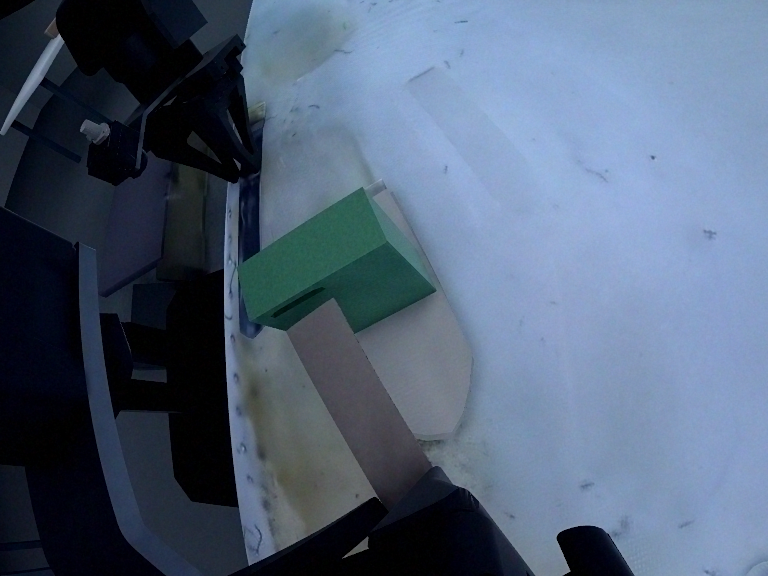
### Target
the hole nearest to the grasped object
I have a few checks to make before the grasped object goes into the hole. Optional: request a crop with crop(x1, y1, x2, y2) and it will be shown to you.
crop(180, 256, 500, 576)
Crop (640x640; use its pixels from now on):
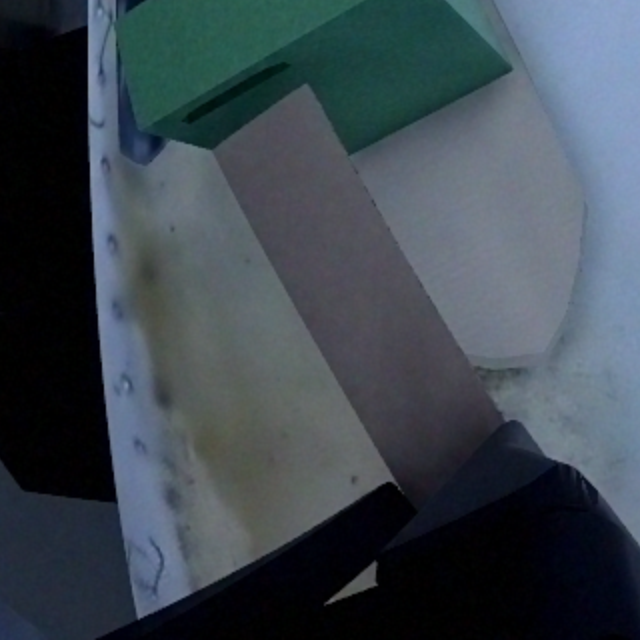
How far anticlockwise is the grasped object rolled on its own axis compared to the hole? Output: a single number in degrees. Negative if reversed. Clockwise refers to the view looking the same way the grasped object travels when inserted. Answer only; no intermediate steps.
-1
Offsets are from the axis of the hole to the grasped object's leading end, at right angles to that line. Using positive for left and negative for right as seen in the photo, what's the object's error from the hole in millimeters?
-3.5 mm
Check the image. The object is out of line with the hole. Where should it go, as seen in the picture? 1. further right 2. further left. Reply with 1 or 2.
2
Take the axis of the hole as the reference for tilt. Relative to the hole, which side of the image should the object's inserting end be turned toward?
Right
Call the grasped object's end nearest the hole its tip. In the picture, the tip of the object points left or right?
left
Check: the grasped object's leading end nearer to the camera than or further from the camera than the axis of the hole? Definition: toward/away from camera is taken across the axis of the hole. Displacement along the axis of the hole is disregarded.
nearer
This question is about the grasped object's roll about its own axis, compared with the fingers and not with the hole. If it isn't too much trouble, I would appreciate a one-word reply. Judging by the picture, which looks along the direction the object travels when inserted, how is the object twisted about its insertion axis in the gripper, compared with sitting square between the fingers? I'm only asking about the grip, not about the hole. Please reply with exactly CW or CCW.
CCW
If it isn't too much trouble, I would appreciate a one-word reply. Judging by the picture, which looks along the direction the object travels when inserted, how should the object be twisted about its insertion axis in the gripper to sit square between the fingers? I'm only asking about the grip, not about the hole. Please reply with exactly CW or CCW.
CW
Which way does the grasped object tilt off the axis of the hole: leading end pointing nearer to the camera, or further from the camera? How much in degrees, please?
2 degrees nearer
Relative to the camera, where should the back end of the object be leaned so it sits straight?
Toward the camera
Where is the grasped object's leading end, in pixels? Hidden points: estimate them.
(258, 117)
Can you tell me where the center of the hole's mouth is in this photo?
(232, 93)
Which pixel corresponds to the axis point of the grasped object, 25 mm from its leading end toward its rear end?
(316, 226)
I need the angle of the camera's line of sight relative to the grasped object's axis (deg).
70
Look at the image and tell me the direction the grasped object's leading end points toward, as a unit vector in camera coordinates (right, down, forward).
[-0.50, -0.81, 0.30]
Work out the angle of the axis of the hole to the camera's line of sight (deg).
65
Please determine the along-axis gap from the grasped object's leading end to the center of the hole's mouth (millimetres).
9.8
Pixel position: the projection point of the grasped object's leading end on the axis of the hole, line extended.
(245, 133)
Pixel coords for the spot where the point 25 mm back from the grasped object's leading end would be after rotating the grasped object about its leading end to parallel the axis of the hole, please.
(297, 232)
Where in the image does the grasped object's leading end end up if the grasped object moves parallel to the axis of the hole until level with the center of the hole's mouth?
(244, 76)
